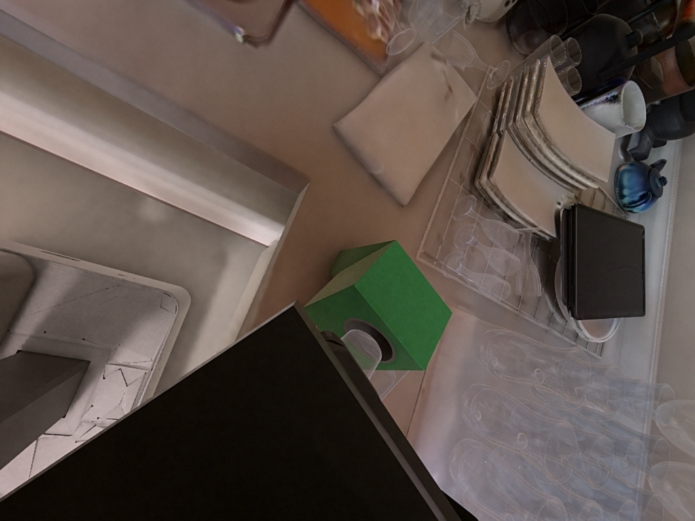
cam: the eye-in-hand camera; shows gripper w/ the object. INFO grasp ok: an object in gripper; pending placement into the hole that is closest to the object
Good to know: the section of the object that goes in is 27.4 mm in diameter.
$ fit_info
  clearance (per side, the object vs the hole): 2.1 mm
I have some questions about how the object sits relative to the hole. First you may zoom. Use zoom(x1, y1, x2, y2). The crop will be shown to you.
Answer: zoom(320, 290, 420, 390)
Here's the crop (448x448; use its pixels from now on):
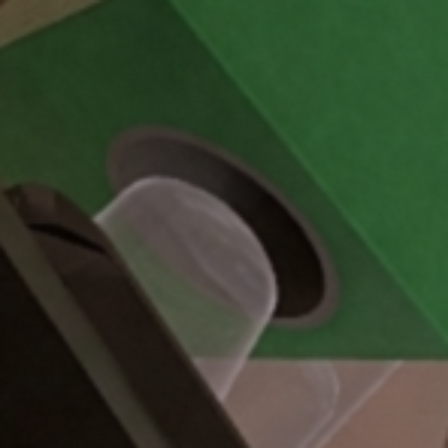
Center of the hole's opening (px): (216, 229)
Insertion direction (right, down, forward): [0.57, -0.54, 0.62]
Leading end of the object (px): (197, 251)
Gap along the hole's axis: 0.0022 m
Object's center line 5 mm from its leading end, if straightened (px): (177, 279)
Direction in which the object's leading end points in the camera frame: [0.56, -0.40, 0.72]
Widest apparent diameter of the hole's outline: 249 px
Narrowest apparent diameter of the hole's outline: 115 px

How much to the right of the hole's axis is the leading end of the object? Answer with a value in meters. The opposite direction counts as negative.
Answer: -0.0004
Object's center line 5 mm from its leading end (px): (177, 275)

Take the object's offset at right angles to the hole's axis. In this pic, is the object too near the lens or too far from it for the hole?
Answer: Too far

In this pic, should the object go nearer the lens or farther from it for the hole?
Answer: Nearer
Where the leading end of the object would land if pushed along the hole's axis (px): (206, 238)
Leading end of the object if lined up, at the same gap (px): (207, 241)

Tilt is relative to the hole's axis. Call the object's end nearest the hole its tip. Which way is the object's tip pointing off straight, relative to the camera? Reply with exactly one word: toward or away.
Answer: away

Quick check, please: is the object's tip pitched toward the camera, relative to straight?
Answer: No
